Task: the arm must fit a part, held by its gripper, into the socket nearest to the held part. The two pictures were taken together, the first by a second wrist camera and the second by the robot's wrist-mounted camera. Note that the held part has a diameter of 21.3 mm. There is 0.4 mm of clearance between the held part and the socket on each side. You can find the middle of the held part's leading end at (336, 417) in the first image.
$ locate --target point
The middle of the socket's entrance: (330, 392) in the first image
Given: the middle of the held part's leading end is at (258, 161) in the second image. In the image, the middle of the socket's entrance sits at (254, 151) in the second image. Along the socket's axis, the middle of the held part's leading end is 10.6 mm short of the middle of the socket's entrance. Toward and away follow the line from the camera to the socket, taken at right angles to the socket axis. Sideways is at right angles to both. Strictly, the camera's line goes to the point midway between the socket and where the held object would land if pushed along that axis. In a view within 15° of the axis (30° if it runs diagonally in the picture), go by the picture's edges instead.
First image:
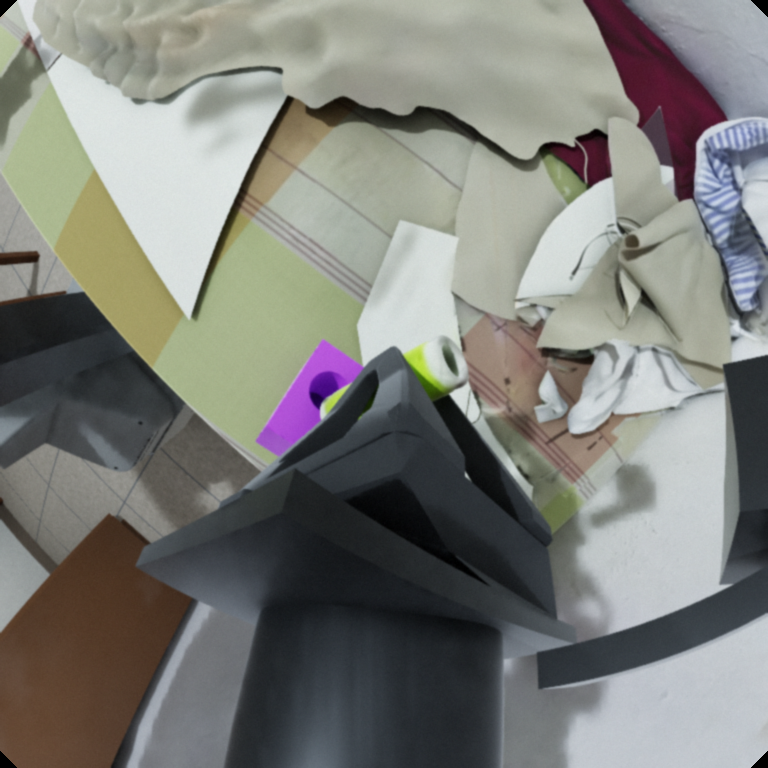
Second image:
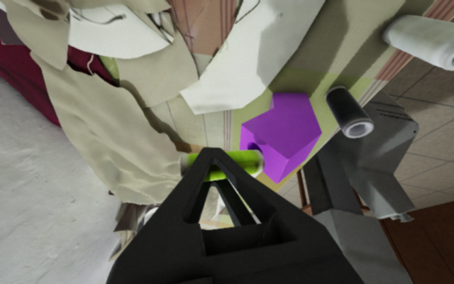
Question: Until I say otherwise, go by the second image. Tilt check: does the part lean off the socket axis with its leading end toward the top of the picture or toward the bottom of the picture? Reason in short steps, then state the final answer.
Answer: Leading end at (258, 161)
50 mm back along its center line: (201, 167)
If it were straight, that would be at (209, 194)
The difference has a component of 27.2 px toward the top of the picture
At about 1.37 px/mm, that's 27.2 / 1.37 = 19.9 mm
Its rear end leans asin(19.9 / 50) = 23° that way, so its leading end points toward the bottom of the picture
=> down
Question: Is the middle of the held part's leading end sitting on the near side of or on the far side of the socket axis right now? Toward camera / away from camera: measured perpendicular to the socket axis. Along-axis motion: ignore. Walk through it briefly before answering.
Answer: The second image: leading end at (258, 161), socket at (254, 151)
The first image: leading end at (336, 417), socket at (330, 392)
Let g be the gap along the axis, d the offset away from the second image's camera, and s the offset downward in the second image
s ≈ 8.9 mm
In the second image it looks 2.2 mm out along the axis: 0.85 g + 0.53 d - 0.02 s = 2.2
In the first image it looks 10.5 mm across the axis (down is positive): -0.98 d - 0.18 s = 10.5
Solving: g = 10.5 mm, d = -12.3 mm
=> near side
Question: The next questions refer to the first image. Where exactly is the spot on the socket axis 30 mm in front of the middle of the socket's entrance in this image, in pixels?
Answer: (351, 373)
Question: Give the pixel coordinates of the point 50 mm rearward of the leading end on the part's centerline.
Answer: (421, 375)
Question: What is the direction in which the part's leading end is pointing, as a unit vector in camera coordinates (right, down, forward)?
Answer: [-0.73, 0.37, 0.58]
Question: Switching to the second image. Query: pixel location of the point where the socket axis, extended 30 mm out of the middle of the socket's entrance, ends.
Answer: (231, 166)
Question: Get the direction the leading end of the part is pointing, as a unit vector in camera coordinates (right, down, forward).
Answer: [0.93, -0.04, 0.37]
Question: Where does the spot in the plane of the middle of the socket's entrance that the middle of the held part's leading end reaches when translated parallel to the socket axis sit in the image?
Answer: (266, 155)
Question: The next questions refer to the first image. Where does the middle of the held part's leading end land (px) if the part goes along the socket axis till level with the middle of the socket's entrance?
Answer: (329, 422)
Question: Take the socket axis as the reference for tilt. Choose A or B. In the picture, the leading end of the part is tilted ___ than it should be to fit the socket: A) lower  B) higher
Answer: A
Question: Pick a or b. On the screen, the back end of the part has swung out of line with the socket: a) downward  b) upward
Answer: b
